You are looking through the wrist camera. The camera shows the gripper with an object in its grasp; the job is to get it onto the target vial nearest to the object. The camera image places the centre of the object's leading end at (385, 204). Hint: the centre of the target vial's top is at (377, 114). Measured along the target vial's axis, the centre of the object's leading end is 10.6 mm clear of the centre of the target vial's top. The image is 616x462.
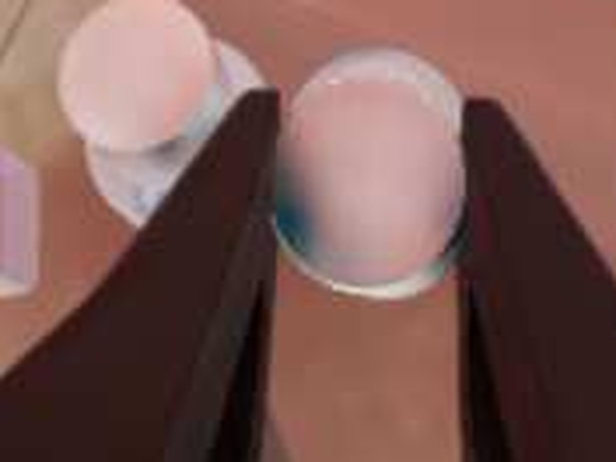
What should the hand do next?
Tilt the object's top 4.1 deg right and 3.0 deg toward the top of the picture, pivoting on its lower end. Move the object 10.6 mm toward the top of the picture. Then slide it straight on.
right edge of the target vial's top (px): (433, 113)
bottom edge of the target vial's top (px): (378, 174)
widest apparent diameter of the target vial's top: 117 px
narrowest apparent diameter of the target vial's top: 110 px
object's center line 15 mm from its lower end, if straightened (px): (384, 178)
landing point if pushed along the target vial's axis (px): (386, 218)
